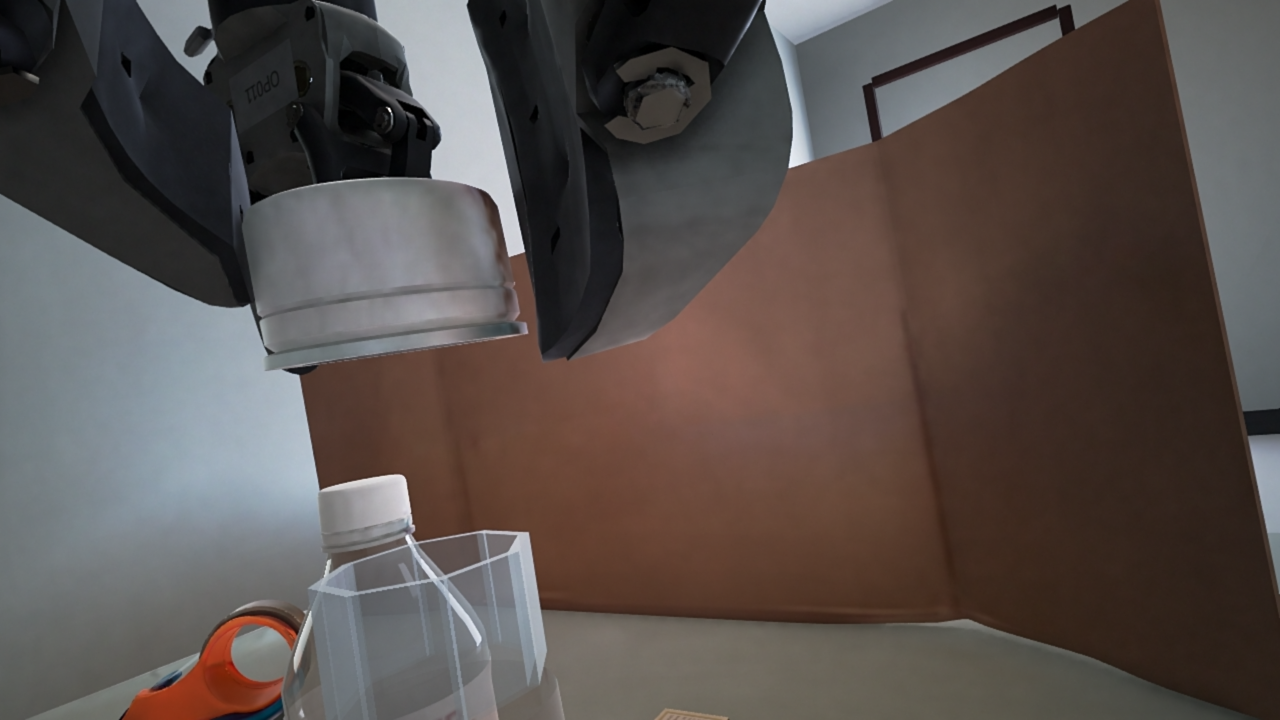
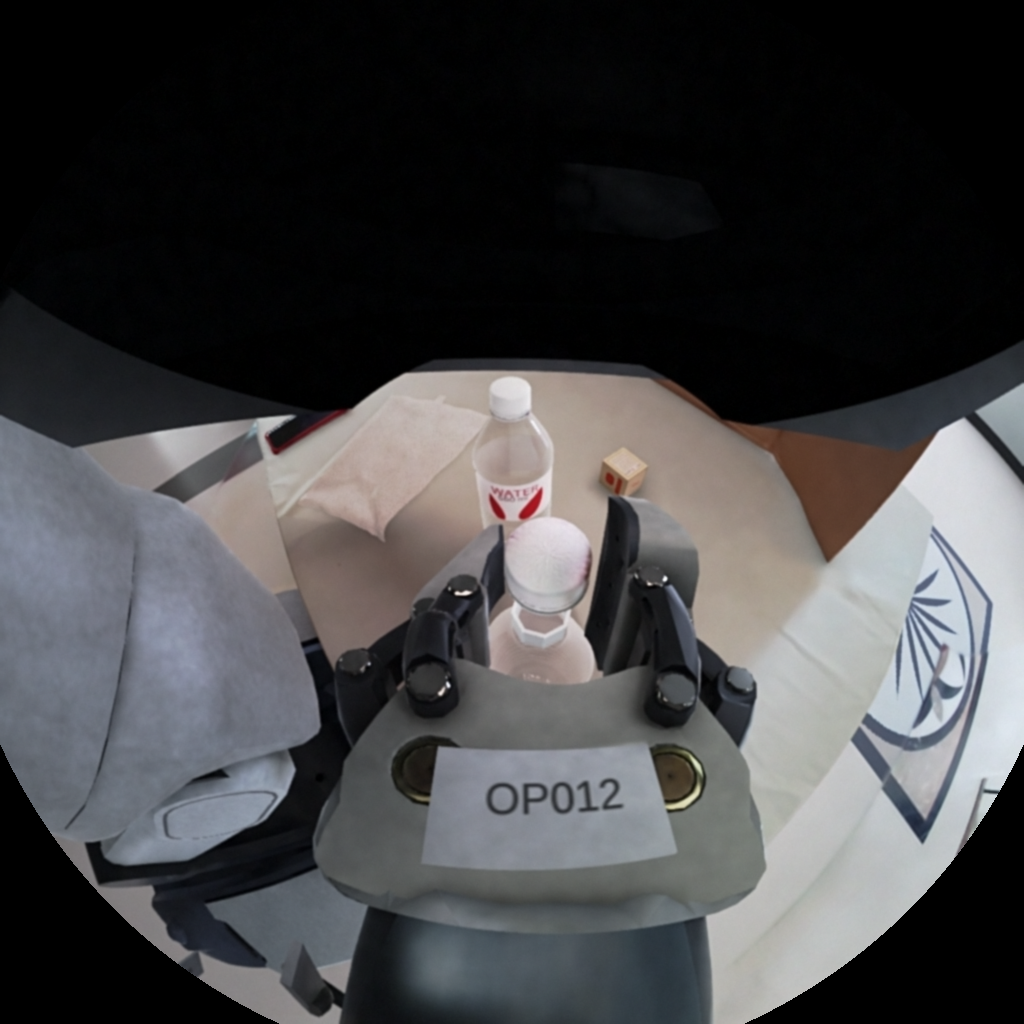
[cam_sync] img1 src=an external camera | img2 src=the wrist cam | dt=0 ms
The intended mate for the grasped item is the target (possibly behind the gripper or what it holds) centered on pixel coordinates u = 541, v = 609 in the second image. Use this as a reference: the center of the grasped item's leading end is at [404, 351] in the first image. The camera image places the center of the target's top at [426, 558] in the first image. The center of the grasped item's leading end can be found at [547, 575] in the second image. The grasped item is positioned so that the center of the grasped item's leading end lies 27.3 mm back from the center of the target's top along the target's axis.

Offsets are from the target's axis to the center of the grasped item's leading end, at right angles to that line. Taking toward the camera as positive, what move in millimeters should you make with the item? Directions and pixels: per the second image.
3.0 mm

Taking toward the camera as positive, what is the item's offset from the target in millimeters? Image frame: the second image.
-3.0 mm

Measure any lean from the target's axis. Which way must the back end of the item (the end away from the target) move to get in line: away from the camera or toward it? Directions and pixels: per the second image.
Away from the camera

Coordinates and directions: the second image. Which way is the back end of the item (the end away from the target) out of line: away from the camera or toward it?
Toward it
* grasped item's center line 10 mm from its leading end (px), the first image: [392, 277]
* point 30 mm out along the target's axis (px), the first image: [392, 330]
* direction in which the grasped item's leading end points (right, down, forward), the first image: [0.14, 0.99, 0.05]
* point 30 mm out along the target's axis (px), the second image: [545, 578]
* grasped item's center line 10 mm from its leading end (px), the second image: [548, 564]
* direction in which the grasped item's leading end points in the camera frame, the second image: [0.04, 0.54, 0.84]
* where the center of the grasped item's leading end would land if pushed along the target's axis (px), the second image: [544, 603]
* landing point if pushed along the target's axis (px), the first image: [434, 551]

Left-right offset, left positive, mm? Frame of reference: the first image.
-1.1 mm

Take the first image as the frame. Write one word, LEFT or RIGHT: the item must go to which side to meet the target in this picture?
LEFT

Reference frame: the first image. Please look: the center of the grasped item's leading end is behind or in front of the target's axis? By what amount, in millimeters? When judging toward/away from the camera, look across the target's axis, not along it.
2.8 mm behind

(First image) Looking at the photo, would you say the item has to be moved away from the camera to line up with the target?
No

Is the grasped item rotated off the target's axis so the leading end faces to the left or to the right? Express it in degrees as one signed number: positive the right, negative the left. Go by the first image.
1

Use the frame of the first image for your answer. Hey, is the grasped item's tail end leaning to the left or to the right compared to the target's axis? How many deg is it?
1 degree left
